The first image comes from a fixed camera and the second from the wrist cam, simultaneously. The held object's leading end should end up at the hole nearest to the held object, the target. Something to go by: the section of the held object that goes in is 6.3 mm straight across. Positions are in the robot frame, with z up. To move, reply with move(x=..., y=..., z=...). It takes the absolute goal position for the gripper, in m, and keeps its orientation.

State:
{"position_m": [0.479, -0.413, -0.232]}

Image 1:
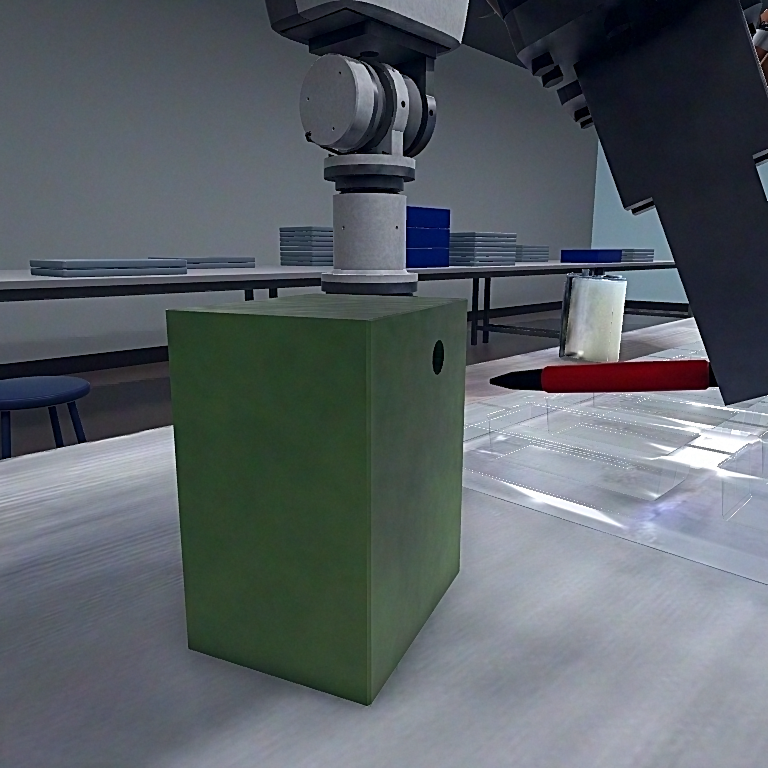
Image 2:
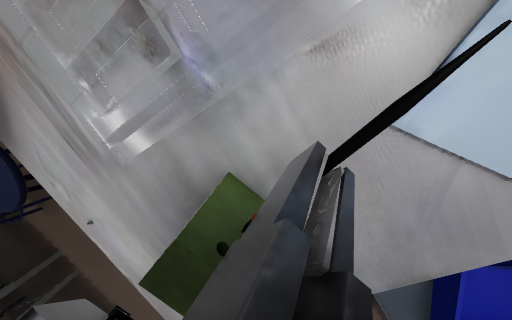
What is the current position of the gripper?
[0.479, -0.413, -0.232]
